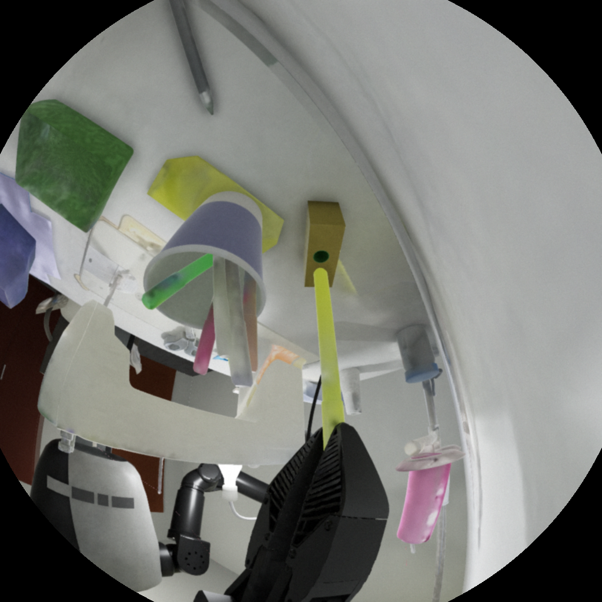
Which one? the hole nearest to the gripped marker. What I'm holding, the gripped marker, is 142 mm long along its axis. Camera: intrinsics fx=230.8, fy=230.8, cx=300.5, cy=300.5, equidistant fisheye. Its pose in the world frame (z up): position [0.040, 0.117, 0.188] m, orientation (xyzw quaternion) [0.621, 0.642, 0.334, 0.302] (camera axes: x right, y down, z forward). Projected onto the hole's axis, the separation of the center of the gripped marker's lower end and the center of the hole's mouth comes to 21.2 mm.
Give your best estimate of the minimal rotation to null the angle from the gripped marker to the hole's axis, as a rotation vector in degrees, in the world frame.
[0, 1, 0]
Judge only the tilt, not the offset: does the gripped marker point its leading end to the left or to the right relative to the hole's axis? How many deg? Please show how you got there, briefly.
Leading end at x=320, y=271
50 mm back along its center line: x=325, y=325
If it were straight, that would be at x=325, y=325
The difference has a component of 0.4 px to the left
At about 1.5 px/mm, that's 0.4 / 1.5 = 0.3 mm
Its tail end leans asin(0.3 / 50) = 0° that way
=> 0°
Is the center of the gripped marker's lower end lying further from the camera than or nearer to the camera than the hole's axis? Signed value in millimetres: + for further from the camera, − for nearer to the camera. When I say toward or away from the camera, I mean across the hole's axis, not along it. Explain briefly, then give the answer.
Leading end at x=320, y=271, hole at x=321, y=256
Gap along the axis ≈ 21.2 mm
Pushed straight in, it lands at x=317, y=253
Its miss has a component of 3.6 px nearer to the camera
Scale that way ≈ 0.85 px/mm
Offset = 3.6 / 0.85 = 4.2 mm
=> -4.2
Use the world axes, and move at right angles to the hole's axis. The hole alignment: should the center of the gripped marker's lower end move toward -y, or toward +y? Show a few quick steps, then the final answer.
Move to the right ≈ 2.4 mm, along [-0.19, 0.98, 0.00]
Move further from the camera ≈ 4.3 mm, along [0.98, 0.19, 0.00]
y: 2.4 × 0.98 + 4.3 × 0.19 = 3.2 mm
=> +y
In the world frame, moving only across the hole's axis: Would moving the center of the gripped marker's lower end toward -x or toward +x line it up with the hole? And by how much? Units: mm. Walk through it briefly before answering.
Move to the right ≈ 2.4 mm, along [-0.19, 0.98, 0.00]
Move further from the camera ≈ 4.3 mm, along [0.98, 0.19, 0.00]
x: 2.4 × -0.19 + 4.3 × 0.98 = 3.8 mm
=> +x, 3.8 mm
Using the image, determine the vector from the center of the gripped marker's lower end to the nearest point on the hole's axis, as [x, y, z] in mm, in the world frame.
[3.8, 3.2, 0.0]
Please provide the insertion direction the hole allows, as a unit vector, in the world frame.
[0.00, 0.00, -1.00]
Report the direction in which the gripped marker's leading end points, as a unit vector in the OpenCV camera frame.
[-0.02, -0.80, 0.60]
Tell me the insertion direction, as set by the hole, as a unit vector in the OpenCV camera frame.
[-0.03, -0.80, 0.59]
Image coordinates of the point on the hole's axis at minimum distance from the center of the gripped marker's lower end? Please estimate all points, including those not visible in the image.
x=323, y=274
